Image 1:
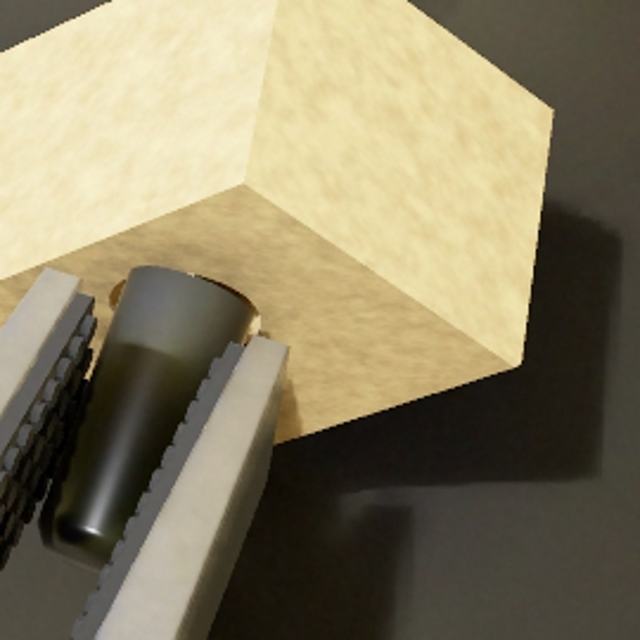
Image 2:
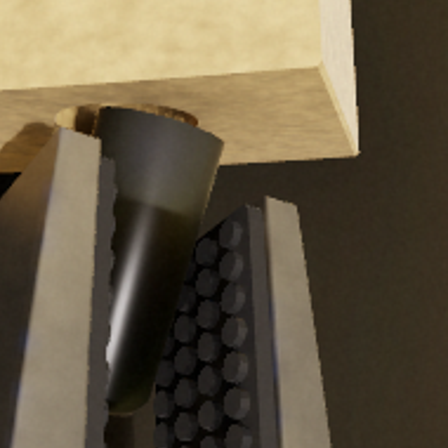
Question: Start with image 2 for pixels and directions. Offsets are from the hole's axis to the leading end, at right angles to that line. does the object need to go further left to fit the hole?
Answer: yes
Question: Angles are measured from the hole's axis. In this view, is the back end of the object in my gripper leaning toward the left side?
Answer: Yes
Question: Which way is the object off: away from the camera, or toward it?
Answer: toward
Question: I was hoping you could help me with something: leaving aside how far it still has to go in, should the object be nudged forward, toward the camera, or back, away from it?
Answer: back
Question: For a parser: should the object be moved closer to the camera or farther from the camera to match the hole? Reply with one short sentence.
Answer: It should be moved farther from the camera.
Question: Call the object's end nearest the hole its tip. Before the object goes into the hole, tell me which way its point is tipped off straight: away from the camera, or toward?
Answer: Toward
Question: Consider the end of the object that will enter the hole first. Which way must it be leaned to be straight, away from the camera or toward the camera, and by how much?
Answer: Away from the camera, 4.5°
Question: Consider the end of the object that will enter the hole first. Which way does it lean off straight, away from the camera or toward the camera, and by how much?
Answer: Toward the camera, 4.5°
